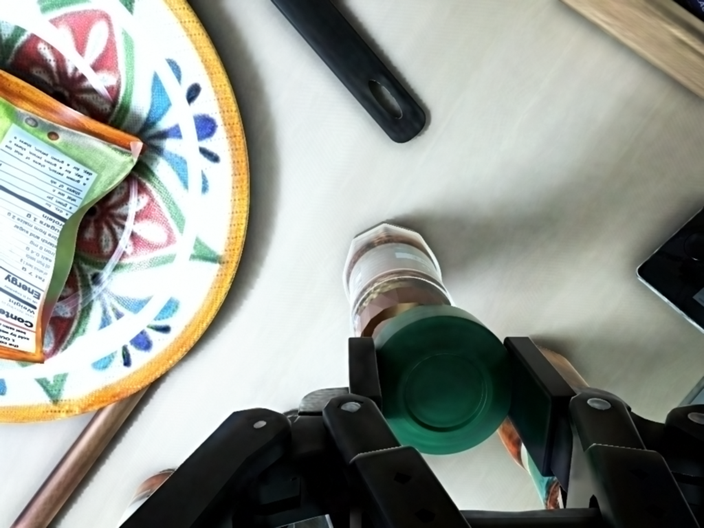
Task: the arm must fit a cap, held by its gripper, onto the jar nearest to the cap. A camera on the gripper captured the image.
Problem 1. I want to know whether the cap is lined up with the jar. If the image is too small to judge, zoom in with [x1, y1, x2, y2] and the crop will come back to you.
[310, 240, 500, 430]
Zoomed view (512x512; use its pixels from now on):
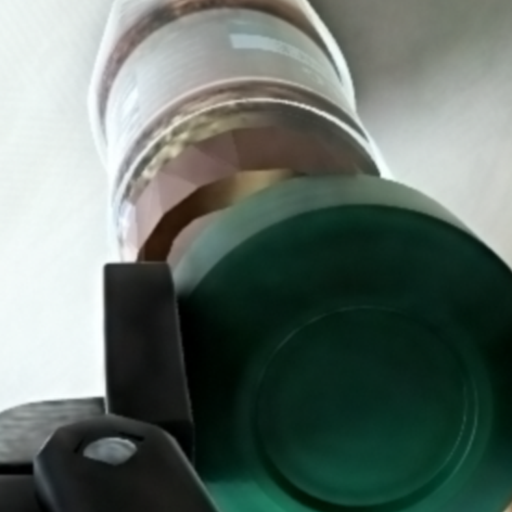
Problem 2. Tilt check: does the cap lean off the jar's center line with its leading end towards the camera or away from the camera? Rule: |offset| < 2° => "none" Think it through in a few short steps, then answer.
Leading end at (332, 343)
10 mm back along its center line: (347, 377)
If it were straight, that would be at (346, 385)
The difference has a component of 6.9 px towards the camera
At about 8.4 px/mm, that's 6.9 / 8.4 = 0.8 mm
Its tail end leans asin(0.8 / 10) = 5° that way, so its leading end points away from the camera
So: away
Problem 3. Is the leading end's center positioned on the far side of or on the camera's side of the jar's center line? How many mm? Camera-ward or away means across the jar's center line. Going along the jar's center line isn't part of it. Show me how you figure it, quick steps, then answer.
Leading end at (332, 343), jar at (269, 305)
Gap along the axis ≈ 14.9 mm
Pushed straight on, it lands at (314, 288)
Its miss has a component of 4.3 px towards the camera
Scale that way ≈ 7.44 px/mm
Offset = 4.3 / 7.44 = 0.6 mm
So: 0.6 mm to the camera's side
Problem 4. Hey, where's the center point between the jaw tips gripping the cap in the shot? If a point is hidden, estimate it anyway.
(338, 340)
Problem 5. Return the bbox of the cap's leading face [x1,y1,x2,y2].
[155, 171, 508, 508]
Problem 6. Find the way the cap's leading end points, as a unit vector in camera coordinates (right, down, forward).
[-0.02, -0.19, 0.98]
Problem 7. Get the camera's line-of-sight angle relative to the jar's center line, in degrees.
26
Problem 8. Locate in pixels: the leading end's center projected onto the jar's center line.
(283, 361)
